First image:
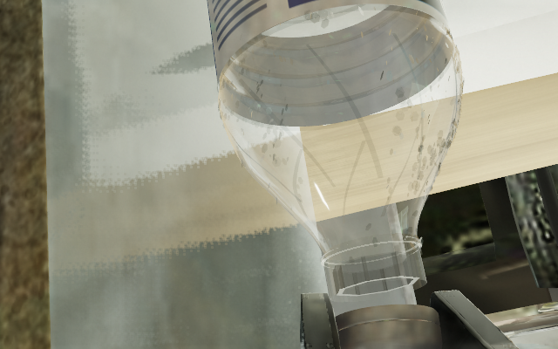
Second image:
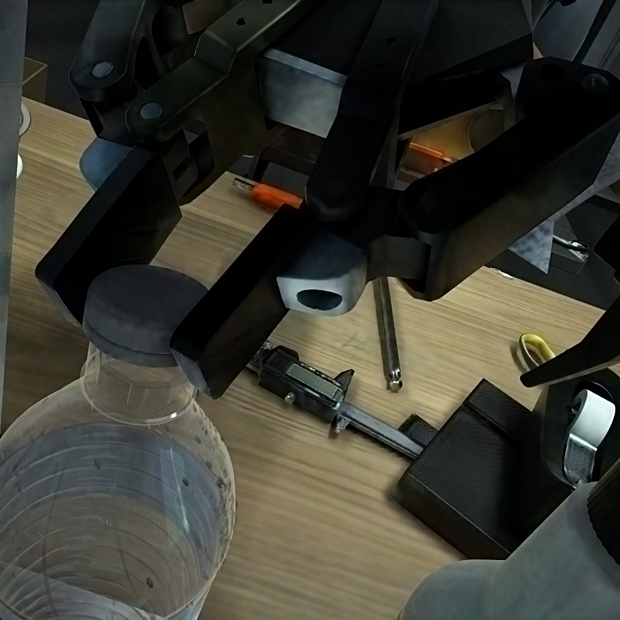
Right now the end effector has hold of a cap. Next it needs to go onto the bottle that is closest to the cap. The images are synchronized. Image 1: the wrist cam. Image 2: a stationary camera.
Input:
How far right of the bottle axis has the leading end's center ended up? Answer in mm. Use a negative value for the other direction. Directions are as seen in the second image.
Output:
-0.6
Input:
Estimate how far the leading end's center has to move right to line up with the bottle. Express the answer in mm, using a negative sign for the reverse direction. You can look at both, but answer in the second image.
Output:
0.6
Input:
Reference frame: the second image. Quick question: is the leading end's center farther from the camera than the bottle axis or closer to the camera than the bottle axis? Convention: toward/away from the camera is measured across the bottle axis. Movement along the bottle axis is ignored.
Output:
closer
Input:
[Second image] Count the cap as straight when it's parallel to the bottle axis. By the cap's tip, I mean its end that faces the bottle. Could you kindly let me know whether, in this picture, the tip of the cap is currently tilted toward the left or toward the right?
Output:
The tip is tilted toward the right.
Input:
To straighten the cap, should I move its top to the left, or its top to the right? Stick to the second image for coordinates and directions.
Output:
Top to the right
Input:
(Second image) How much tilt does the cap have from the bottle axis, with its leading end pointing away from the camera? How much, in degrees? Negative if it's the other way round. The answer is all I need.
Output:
-7
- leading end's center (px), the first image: (383, 317)
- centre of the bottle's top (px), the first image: (377, 286)
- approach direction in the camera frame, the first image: [-0.15, -0.93, 0.35]
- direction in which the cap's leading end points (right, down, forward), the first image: [-0.06, -0.90, 0.43]
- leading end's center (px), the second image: (148, 331)
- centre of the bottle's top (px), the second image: (146, 353)
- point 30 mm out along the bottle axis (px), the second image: (173, 238)
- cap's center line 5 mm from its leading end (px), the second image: (152, 311)
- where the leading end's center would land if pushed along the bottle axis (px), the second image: (142, 357)
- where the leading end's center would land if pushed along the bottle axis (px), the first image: (377, 287)
